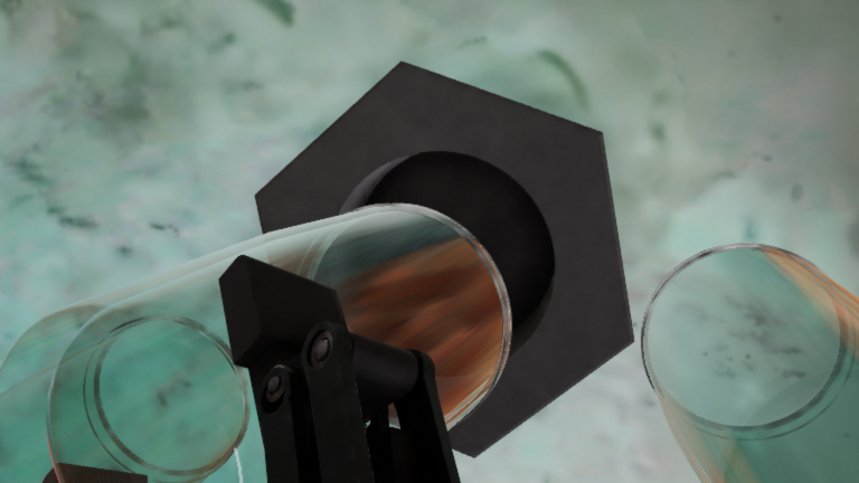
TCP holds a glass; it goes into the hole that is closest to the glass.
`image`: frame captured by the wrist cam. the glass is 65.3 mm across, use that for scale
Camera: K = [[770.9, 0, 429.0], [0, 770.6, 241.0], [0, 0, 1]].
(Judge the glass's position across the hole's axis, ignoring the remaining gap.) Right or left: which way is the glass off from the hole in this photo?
It's off to the left.
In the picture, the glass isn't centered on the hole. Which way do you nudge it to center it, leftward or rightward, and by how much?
Rightward, 8.4 mm
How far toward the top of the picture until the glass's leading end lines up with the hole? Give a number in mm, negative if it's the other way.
12.8
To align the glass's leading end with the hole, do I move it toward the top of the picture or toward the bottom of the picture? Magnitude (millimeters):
up, 12.8 mm
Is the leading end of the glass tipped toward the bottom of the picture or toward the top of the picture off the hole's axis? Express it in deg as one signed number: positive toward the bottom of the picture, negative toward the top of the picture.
1
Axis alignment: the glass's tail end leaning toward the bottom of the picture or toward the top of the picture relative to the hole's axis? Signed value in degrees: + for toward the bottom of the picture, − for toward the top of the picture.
-1
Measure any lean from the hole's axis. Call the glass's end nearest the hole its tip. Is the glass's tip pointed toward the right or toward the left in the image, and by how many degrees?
Toward the right, 13°
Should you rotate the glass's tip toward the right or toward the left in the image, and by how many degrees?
Toward the left, 13°
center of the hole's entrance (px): (438, 266)
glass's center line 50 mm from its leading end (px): (309, 364)
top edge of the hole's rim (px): (438, 150)
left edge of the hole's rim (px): (328, 262)
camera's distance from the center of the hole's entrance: 22.5 cm
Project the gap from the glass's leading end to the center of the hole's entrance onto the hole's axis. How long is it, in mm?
Hard to tell from nearly end-on: about 0 to 23 mm. A look from the side would settle it.
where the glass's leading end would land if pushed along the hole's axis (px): (410, 308)
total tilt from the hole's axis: 13°
